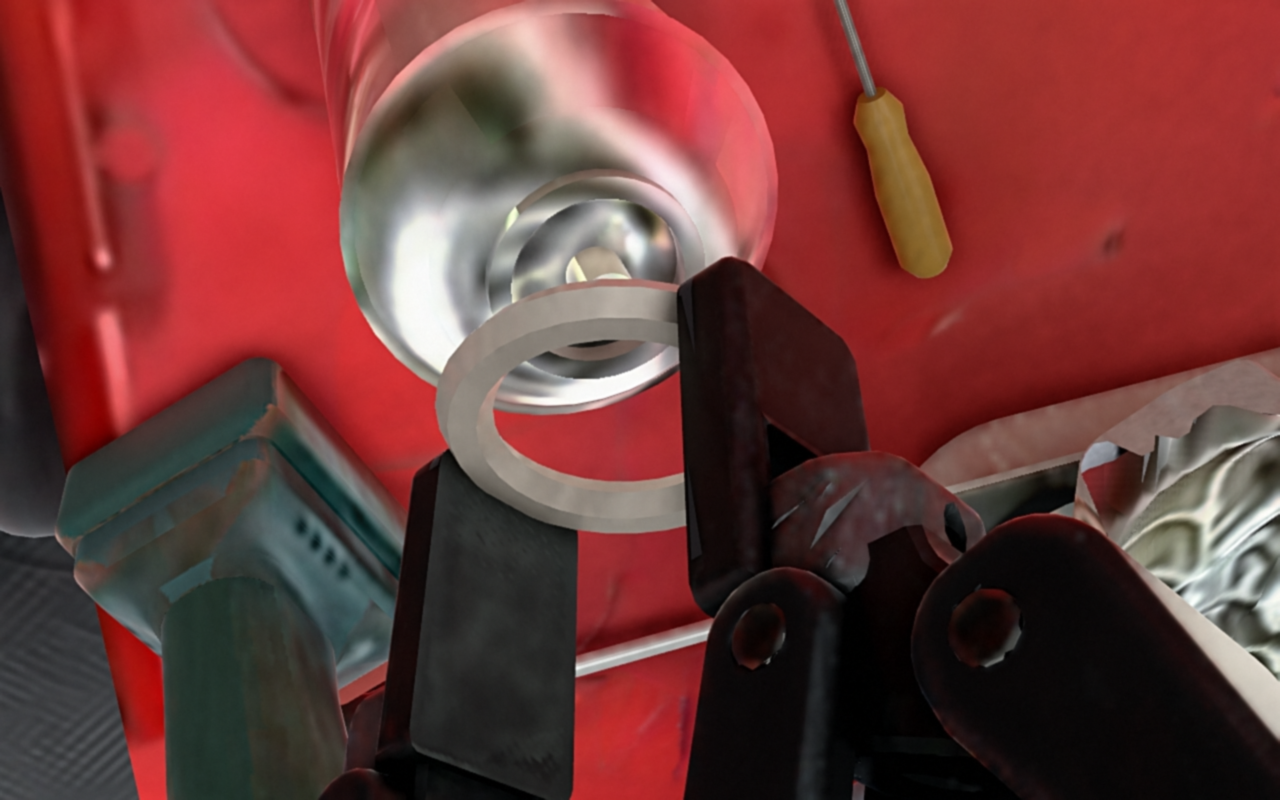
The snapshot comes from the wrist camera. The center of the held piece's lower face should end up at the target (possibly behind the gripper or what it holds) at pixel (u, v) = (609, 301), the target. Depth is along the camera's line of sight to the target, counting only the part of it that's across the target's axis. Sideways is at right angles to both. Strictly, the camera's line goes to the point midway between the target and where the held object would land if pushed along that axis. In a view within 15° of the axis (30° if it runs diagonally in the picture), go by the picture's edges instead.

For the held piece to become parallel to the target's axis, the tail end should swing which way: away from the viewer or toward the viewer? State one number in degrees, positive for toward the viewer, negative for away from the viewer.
12

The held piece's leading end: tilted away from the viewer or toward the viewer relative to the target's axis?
toward

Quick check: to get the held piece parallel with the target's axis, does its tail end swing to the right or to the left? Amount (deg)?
20° right

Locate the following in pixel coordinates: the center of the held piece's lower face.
(620, 399)

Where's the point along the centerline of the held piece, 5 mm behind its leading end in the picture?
(620, 433)

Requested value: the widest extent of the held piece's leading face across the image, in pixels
352

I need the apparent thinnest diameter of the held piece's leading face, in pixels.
227

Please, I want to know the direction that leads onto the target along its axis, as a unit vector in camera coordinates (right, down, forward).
[-0.26, -0.51, 0.82]

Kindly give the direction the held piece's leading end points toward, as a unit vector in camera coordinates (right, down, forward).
[0.00, -0.76, 0.64]

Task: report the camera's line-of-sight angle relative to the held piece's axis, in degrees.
50

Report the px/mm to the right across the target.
7.7

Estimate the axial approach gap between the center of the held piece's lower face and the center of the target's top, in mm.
23.6

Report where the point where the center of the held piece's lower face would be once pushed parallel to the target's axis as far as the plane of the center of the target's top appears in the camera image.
(576, 306)
